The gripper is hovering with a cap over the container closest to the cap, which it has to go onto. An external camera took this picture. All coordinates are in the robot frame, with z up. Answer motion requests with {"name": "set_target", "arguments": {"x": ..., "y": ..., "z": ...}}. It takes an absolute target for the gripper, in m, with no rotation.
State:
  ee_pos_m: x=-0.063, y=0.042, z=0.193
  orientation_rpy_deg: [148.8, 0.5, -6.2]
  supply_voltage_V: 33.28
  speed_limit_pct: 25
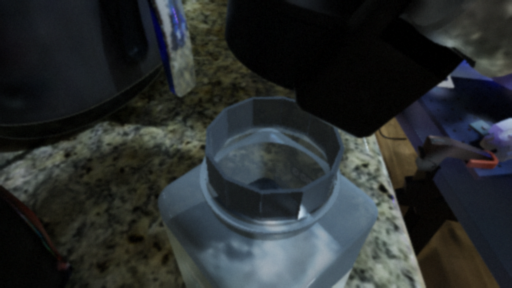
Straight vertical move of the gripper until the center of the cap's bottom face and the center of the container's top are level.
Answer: {"name": "set_target", "arguments": {"x": -0.063, "y": 0.042, "z": 0.159}}
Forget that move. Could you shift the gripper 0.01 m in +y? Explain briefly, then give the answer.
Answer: Now at x=-0.063, y=0.042, z=0.193
Move by x=0.000, y=0.010, z=0.000
x: -0.063 + 0.000 = -0.063
y: 0.042 + 0.010 = 0.052
z: 0.193 + 0.000 = 0.193
So: {"name": "set_target", "arguments": {"x": -0.063, "y": 0.052, "z": 0.193}}
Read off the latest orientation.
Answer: [148.8, 0.5, -6.2]
